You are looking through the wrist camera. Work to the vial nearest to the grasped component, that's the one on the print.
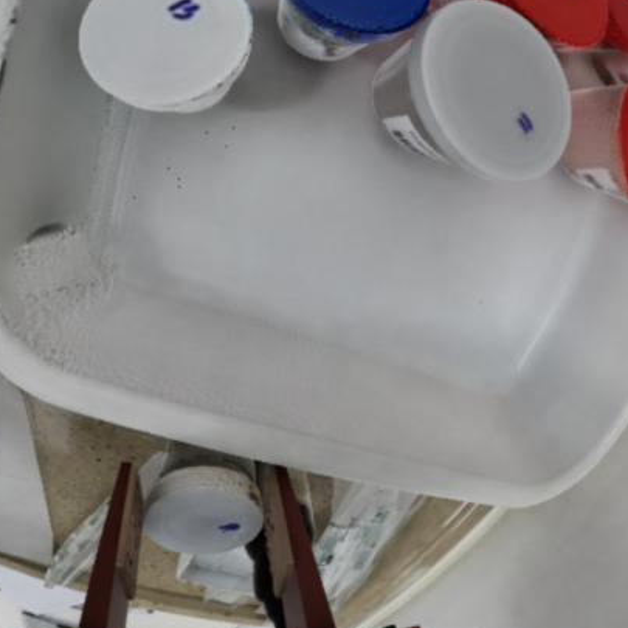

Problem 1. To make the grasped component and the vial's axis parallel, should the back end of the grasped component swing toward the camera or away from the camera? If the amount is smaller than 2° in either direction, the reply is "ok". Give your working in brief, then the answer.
If it were straight, the grasped component would be seen about 51° from end-on
It's seen about 52° from end-on
Its back end leans 52 - 51 = 1° away from the camera, so its leading end points toward the camera
So: ok

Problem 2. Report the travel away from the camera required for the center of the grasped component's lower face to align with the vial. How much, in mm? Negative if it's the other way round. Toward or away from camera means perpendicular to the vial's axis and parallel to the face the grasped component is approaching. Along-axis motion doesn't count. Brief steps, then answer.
Leading end at (202, 504), vial at (206, 492)
Gap along the axis ≈ 9.7 mm
Pushed straight on, it lands at (204, 485)
Its miss has a component of 6.2 px toward the camera
Scale that way ≈ 1.7 px/mm
Offset = 6.2 / 1.7 = 3.6 mm
So: 3.6

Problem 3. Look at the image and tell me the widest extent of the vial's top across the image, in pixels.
99 px

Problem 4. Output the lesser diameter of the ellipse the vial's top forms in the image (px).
65 px

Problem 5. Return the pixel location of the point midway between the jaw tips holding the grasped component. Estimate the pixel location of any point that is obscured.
(202, 487)

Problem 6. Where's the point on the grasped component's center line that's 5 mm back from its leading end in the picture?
(203, 515)

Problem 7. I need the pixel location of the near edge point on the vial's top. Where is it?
(209, 456)

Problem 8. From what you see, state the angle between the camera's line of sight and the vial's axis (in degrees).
49°

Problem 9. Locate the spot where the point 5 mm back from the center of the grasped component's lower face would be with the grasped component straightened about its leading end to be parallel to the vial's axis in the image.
(201, 515)

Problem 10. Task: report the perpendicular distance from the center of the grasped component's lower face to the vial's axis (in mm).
3.8 mm
